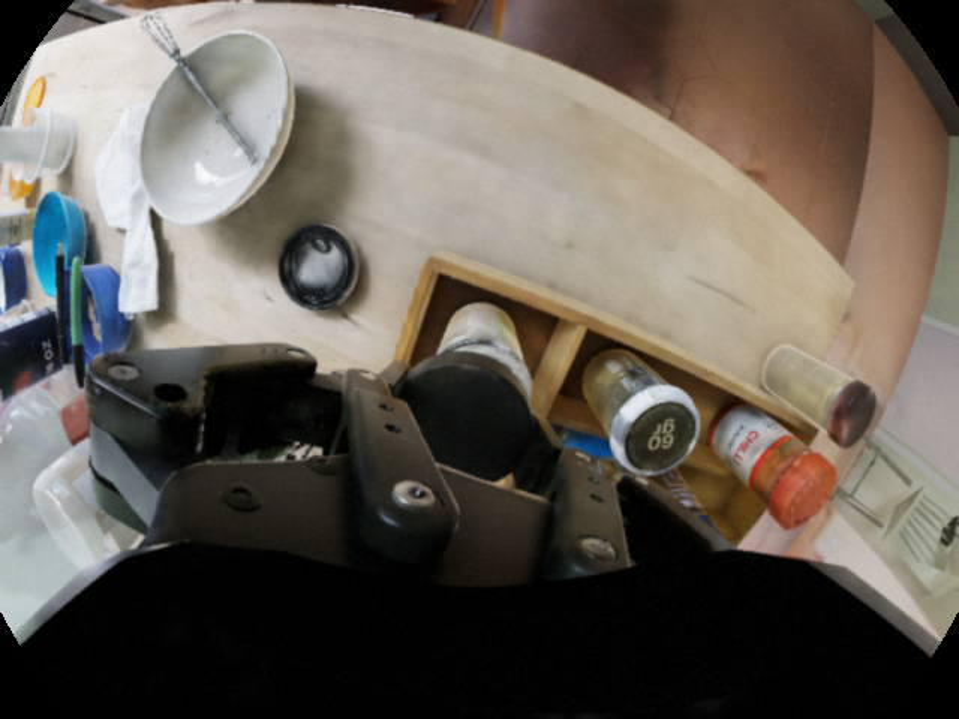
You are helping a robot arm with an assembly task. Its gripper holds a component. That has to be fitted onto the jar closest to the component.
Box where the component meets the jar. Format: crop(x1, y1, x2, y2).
crop(350, 300, 550, 500)
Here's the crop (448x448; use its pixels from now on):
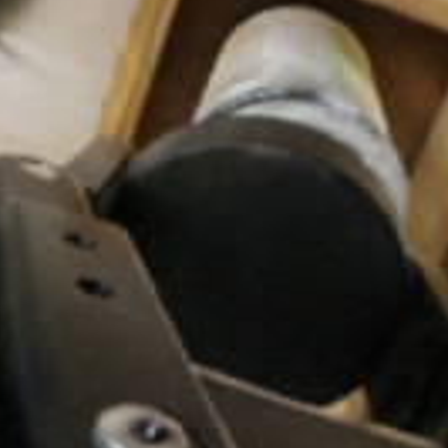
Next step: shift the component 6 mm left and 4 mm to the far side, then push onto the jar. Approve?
No. That move goes the wrong way. Move the component 6 mm right and 4 mm to the far side. Then slide it straight on.
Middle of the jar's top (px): [285, 227]
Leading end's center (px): [250, 259]
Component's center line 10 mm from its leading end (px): [246, 290]
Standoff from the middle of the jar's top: 22 mm
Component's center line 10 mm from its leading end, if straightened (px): [247, 289]
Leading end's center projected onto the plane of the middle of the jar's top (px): [257, 204]
